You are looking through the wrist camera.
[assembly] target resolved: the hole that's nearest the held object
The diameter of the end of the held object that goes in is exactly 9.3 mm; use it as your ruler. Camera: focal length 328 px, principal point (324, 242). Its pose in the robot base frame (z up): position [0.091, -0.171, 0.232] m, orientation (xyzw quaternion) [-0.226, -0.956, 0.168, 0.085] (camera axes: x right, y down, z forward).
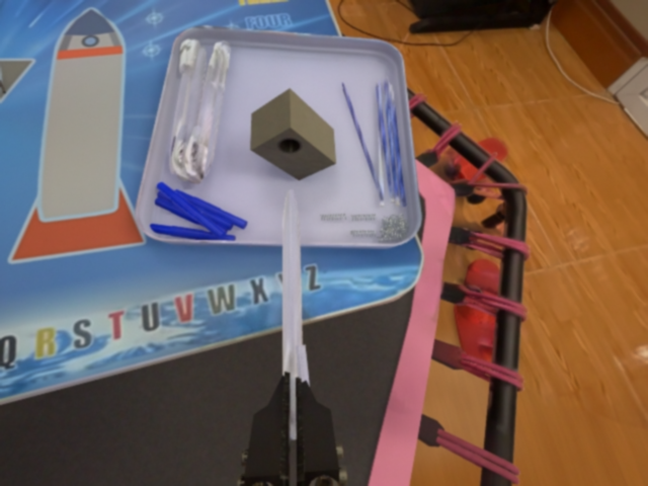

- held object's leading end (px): (290, 190)
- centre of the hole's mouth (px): (289, 145)
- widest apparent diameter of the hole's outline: 20 px
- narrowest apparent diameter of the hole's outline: 13 px
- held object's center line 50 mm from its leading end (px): (291, 272)
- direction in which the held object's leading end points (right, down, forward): [-0.04, -0.94, 0.34]
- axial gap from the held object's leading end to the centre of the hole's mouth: 31.0 mm
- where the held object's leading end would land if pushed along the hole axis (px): (290, 147)

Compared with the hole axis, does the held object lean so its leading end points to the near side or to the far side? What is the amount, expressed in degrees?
near side, 1 deg

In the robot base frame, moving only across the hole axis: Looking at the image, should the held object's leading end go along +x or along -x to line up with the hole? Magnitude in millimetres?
+x, 0.1 mm

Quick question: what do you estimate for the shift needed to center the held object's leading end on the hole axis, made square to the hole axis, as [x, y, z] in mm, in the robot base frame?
[0.1, -0.1, 1.5]

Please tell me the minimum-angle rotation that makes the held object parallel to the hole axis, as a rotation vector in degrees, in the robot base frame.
[1, 0, 0]

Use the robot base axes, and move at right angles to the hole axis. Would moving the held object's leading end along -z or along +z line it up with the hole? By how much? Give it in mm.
+z, 1.5 mm

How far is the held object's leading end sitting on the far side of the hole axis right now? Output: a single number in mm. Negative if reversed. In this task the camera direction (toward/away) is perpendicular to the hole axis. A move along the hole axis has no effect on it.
+1.5

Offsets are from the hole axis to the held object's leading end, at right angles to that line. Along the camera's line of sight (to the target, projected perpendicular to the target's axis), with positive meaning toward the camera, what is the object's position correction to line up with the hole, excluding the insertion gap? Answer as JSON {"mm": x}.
{"mm": 1.5}
